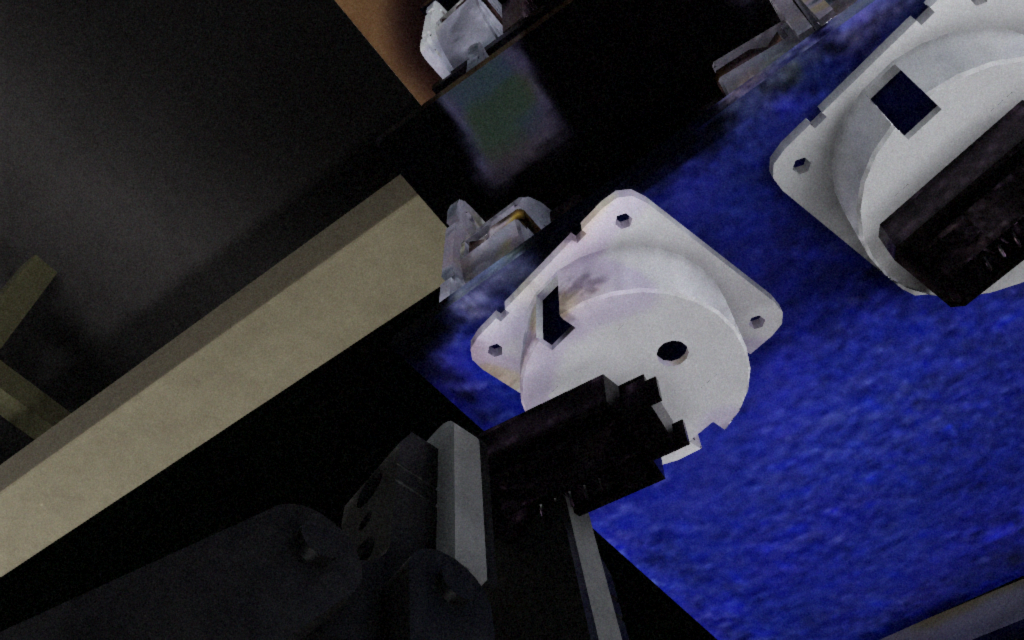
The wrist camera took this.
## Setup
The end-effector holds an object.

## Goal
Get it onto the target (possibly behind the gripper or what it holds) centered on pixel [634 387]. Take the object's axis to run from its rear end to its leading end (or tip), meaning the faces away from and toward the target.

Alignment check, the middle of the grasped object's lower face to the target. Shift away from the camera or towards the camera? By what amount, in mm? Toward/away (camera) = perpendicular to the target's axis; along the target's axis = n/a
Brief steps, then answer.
Leading end at (566, 442), target at (634, 387)
Gap along the axis ≈ 18.0 mm
Pushed straight on, it lands at (560, 374)
Its miss has a component of 22.4 px towards the camera
Scale that way ≈ 4.38 px/mm
Offset = 22.4 / 4.38 = 5.1 mm
Final answer: away, 5.1 mm

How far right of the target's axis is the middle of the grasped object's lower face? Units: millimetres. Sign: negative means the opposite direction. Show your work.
Leading end at (566, 442), target at (634, 387)
Gap along the axis ≈ 18.0 mm
Pushed straight on, it lands at (560, 374)
Its miss has a component of 71.8 px left
Scale that way ≈ 5.6 px/mm
Offset = 71.8 / 5.6 = 12.8 mm
Final answer: -12.8

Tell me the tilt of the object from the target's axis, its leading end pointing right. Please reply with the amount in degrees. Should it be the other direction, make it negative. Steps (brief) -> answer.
Leading end at (566, 442)
10 mm back along its center line: (569, 483)
If it were straight, that would be at (570, 486)
The difference has a component of 0.9 px left
At about 6.54 px/mm, that's 0.9 / 6.54 = 0.1 mm
Its rear end leans asin(0.1 / 10) = 1° that way, so its leading end points right
Final answer: 1

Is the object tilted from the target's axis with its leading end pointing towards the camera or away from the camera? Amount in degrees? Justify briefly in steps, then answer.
If it were straight, the object would be seen about 42° from end-on
It's seen about 38° from end-on
Its rear end leans 42 - 38 = 4° towards the camera, so its leading end points away from the camera
Final answer: away, 4°

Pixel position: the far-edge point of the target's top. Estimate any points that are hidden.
(644, 470)

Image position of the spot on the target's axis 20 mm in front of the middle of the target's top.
(649, 464)

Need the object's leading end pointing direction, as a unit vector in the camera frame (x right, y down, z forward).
[0.01, -0.50, 0.86]
